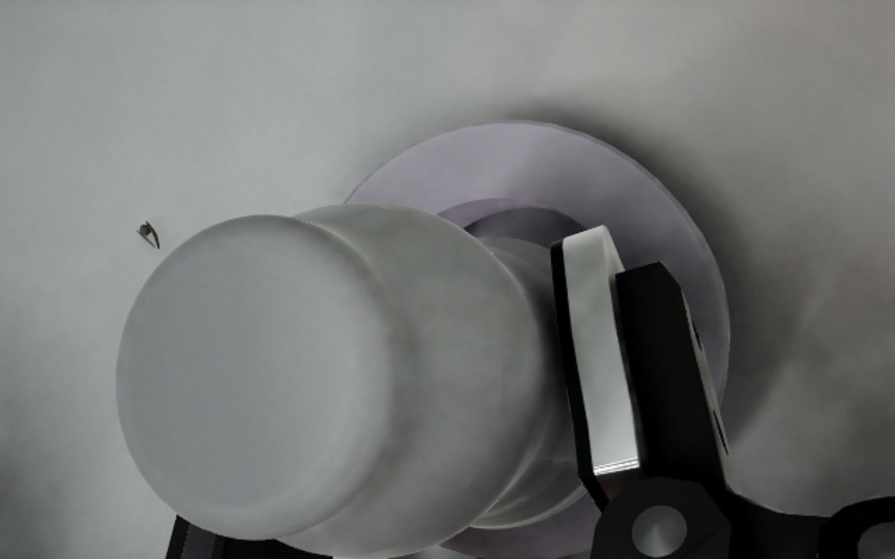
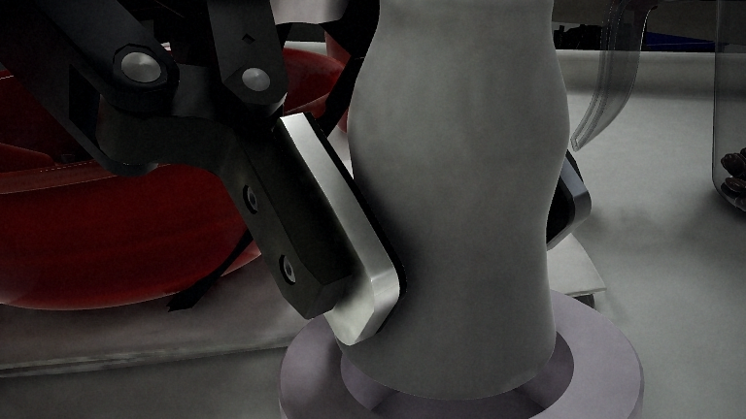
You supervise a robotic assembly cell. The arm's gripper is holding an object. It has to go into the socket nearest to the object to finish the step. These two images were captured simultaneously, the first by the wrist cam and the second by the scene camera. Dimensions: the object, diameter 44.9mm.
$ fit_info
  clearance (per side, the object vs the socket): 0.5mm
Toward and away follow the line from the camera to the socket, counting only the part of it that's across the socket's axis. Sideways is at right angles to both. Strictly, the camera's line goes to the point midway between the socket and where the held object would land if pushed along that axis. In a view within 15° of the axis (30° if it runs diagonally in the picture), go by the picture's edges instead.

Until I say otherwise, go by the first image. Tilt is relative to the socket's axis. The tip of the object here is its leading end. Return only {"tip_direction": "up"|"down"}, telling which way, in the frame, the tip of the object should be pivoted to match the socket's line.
{"tip_direction": "up"}
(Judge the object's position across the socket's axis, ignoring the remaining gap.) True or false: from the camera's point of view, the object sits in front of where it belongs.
False
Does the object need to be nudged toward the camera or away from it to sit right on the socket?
Toward it
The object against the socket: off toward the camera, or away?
away
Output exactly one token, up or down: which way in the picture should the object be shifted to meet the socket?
up
